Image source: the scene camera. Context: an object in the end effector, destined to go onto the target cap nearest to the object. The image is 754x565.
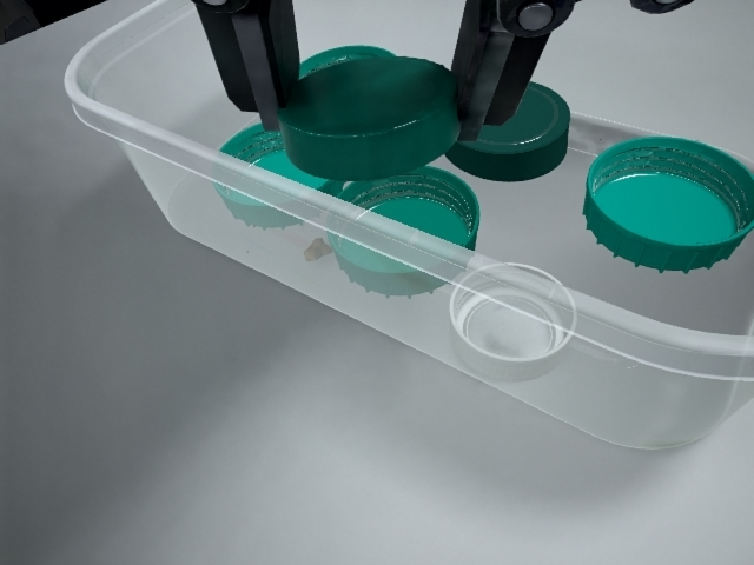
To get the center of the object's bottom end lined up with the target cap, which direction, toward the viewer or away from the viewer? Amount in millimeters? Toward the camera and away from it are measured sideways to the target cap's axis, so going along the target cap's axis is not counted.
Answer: toward, 4 mm

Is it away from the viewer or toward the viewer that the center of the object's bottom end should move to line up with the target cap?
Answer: toward

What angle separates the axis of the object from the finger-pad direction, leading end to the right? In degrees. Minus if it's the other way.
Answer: 11

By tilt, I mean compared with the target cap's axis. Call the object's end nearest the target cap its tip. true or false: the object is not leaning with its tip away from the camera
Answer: true
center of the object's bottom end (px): [372, 133]
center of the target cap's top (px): [401, 213]
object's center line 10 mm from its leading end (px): [366, 92]
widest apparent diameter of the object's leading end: 177 px
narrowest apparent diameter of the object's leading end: 83 px
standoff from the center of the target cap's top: 23 mm
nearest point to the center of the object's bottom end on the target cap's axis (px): [392, 139]
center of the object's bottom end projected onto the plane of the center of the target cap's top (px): [382, 206]
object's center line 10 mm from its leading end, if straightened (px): [366, 95]
